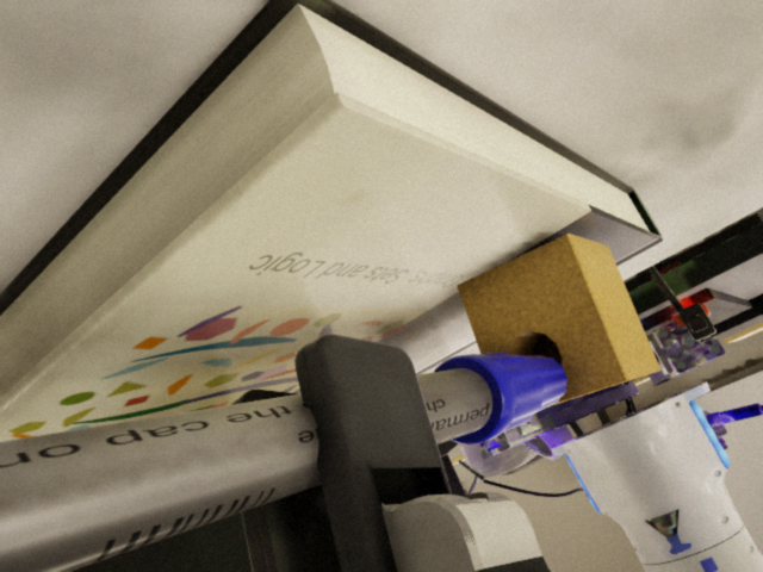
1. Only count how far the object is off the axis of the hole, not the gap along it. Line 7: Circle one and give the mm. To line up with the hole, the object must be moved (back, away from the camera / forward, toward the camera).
Back, away from the camera, 2.9 mm
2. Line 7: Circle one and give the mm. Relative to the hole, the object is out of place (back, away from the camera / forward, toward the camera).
Forward, toward the camera, 2.9 mm
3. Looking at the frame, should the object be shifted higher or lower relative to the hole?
Higher
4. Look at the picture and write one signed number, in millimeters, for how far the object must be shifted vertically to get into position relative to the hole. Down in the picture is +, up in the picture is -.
-5.8 mm
